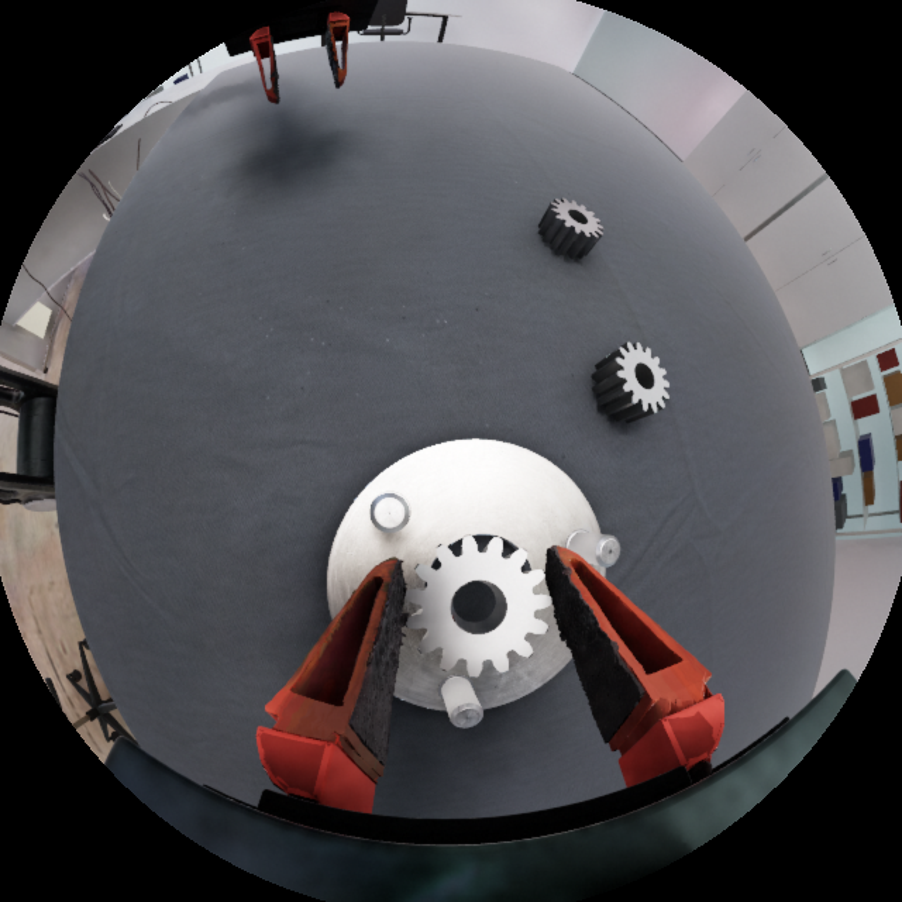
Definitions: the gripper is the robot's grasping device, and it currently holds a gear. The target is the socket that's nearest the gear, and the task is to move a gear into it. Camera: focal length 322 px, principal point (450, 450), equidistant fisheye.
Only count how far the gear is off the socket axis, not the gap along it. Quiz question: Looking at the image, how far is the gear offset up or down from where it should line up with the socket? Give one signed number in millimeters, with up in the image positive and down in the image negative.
+3.9 mm

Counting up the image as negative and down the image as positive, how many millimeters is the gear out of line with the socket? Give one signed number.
-3.9 mm

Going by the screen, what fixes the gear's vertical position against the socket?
Bring it lower

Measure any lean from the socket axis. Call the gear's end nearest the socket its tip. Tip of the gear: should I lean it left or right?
Left.

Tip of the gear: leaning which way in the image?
Right

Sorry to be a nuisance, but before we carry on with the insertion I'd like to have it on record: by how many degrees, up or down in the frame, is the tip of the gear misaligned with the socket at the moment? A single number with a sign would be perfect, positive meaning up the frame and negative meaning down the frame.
-14°

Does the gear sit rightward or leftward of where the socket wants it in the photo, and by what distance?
Leftward, 10.9 mm

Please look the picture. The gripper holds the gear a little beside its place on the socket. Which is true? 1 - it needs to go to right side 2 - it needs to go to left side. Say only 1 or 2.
1
